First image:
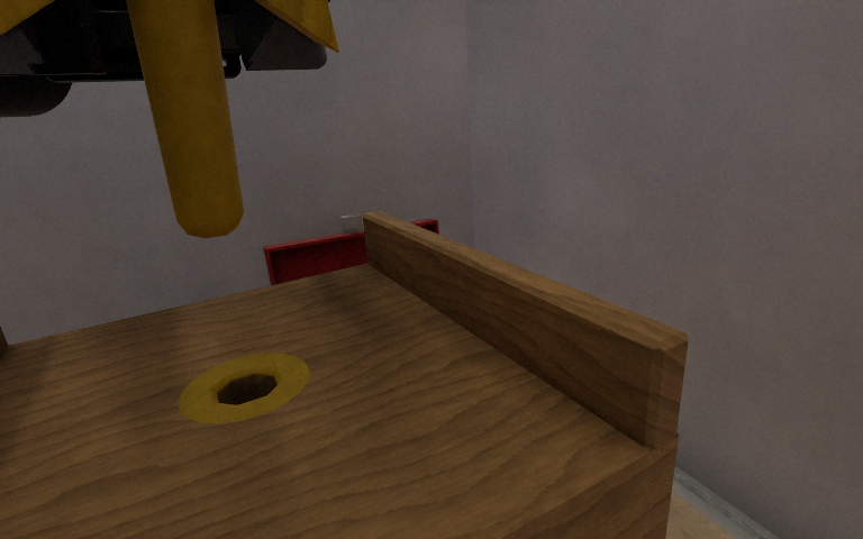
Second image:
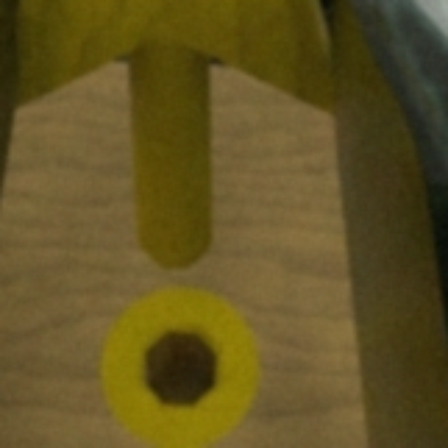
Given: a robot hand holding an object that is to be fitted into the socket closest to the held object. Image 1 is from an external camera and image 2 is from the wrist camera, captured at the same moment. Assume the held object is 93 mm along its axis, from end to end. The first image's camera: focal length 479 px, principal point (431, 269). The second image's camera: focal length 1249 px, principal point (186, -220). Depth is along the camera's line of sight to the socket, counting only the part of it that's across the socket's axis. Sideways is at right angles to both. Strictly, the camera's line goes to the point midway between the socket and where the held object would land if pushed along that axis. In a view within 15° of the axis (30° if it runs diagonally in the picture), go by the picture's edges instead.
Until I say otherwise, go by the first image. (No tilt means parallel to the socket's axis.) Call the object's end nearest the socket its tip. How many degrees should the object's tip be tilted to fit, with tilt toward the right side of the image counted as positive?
1.8°
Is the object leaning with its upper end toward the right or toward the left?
Its upper end is leaning toward the right.
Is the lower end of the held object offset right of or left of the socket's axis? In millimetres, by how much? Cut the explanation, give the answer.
Right, 0.2 mm
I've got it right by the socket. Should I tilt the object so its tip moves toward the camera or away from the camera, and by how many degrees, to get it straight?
Tip toward the camera, 15.0°
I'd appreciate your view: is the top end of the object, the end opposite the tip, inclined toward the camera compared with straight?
Yes
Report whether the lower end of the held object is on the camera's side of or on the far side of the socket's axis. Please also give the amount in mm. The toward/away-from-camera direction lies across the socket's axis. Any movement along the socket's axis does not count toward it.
Camera's side, 2.7 mm
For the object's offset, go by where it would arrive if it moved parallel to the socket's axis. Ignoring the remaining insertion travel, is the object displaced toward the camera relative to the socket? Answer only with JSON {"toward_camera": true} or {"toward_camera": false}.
{"toward_camera": true}
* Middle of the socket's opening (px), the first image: (246, 384)
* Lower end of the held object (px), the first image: (212, 227)
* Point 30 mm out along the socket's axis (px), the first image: (213, 235)
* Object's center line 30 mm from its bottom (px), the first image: (175, 28)
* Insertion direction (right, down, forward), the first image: [0.06, 0.94, 0.33]
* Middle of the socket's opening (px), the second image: (180, 365)
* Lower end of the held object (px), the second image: (176, 247)
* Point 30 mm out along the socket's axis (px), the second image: (175, 273)
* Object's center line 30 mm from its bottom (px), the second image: (169, 76)
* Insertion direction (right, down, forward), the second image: [0.02, 0.73, 0.68]
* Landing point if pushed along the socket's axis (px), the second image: (180, 347)
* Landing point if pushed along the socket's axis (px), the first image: (248, 390)
